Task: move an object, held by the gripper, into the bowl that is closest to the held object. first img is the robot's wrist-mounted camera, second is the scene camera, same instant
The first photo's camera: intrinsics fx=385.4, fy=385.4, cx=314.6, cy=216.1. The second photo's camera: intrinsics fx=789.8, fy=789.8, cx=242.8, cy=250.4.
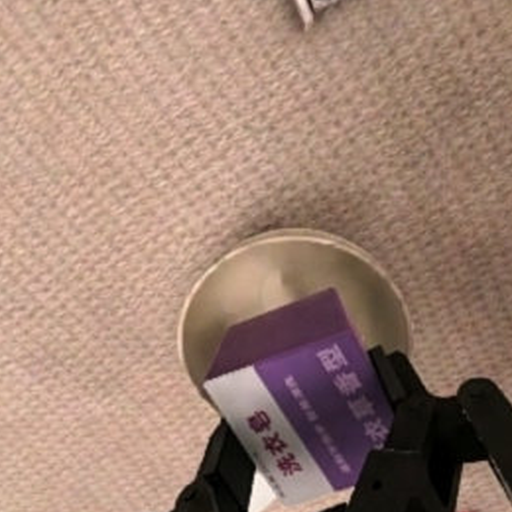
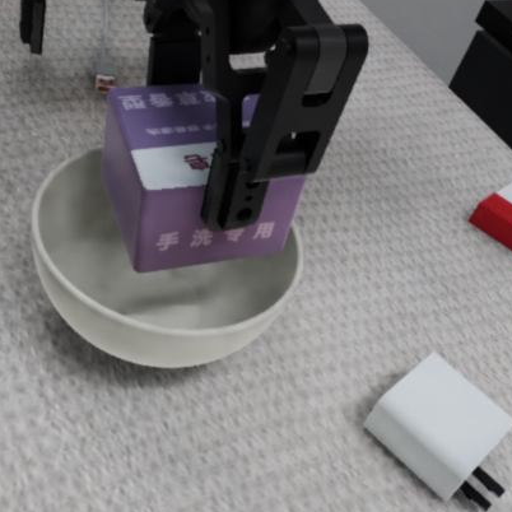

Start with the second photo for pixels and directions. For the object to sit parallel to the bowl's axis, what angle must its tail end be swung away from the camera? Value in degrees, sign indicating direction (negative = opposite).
+2

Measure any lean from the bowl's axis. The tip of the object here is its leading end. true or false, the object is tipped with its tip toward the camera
false

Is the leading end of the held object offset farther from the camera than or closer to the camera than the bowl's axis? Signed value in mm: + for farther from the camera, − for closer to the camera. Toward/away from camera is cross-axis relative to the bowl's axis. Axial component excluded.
+7.9

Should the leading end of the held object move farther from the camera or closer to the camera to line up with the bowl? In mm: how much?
closer, 7.9 mm

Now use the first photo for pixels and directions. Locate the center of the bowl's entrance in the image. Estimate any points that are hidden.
(295, 347)

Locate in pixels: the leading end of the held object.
(310, 361)

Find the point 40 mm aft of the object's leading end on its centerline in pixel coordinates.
(306, 422)

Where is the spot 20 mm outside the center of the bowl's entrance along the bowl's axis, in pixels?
(294, 373)

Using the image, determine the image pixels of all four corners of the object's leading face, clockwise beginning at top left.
(225, 327), (331, 280), (390, 393), (290, 432)

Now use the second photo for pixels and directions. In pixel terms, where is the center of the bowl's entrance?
(172, 225)

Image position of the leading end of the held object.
(190, 215)

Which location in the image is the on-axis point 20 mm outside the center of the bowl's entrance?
(182, 191)

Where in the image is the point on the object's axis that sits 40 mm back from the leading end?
(210, 147)

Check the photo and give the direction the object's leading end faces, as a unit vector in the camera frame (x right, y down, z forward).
[-0.25, 0.67, 0.70]

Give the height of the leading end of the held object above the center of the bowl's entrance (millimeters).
1.6 mm

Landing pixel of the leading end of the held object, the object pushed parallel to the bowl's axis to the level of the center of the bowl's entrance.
(189, 218)

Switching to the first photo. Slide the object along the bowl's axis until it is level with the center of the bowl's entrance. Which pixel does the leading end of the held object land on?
(309, 359)
